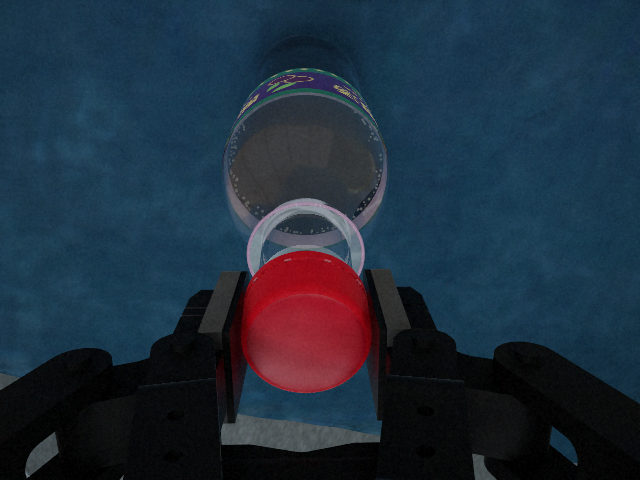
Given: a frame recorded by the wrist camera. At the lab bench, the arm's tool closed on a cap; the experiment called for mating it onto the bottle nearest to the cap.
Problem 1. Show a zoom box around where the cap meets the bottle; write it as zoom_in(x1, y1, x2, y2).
zoom_in(210, 180, 400, 370)
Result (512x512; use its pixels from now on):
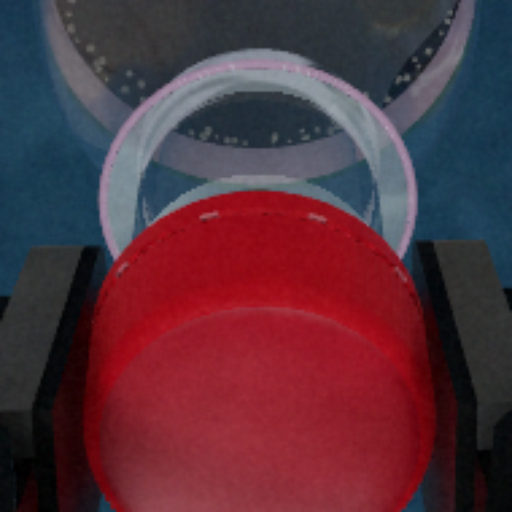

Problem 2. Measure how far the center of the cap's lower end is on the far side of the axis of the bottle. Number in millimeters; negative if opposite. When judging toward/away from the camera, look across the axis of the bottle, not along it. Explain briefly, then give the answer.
Leading end at (258, 336), bottle at (258, 289)
Gap along the axis ≈ 5.3 mm
Pushed straight on, it lands at (258, 306)
Its miss has a component of 16.3 px further from the camera
Scale that way ≈ 8.97 px/mm
Offset = 16.3 / 8.97 = 1.8 mm
Final answer: 1.8

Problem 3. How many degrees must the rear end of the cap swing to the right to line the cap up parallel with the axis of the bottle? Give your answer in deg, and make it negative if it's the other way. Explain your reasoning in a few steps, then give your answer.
Leading end at (258, 336)
10 mm back along its center line: (259, 397)
If it were straight, that would be at (258, 399)
The difference has a component of 1.3 px to the right
At about 11.47 px/mm, that's 1.3 / 11.47 = 0.1 mm
Its rear end leans asin(0.1 / 10) = 1° that way, so its leading end points to the left
Final answer: -1
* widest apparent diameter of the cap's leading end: 330 px
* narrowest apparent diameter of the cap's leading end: 280 px
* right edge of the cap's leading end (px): (422, 335)
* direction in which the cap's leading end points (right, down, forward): [-0.03, -0.44, 0.90]
